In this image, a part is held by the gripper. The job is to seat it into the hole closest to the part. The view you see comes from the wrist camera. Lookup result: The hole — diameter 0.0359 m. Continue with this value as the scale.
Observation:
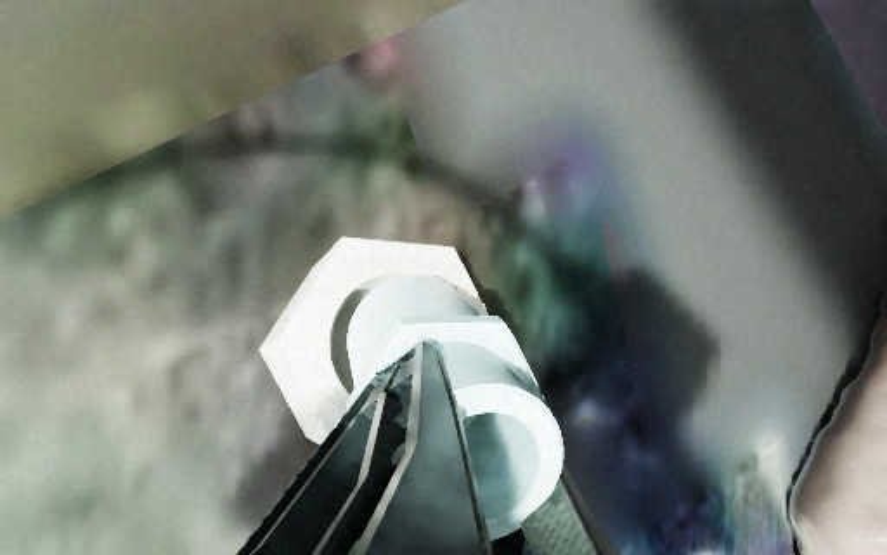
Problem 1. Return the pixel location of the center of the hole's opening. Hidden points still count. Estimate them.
(399, 343)
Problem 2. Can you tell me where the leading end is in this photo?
(412, 338)
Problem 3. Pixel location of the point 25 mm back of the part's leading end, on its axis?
(432, 376)
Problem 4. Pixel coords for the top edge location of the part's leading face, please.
(403, 275)
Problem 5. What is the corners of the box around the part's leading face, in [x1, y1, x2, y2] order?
[347, 275, 474, 398]
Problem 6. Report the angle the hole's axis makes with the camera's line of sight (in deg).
18
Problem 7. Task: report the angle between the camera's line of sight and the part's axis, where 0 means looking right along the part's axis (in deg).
20
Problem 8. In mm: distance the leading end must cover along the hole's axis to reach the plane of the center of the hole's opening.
8.7 mm
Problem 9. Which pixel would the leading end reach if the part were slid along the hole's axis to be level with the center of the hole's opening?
(401, 340)
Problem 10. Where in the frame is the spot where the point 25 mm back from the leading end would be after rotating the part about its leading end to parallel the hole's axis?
(452, 330)
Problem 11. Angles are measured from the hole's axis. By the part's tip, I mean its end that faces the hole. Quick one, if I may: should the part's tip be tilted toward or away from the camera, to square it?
Toward
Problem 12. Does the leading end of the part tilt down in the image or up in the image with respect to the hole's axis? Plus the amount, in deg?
19° up
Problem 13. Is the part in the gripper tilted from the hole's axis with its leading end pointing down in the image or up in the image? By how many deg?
19° up
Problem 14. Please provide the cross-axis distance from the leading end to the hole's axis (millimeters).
0.8
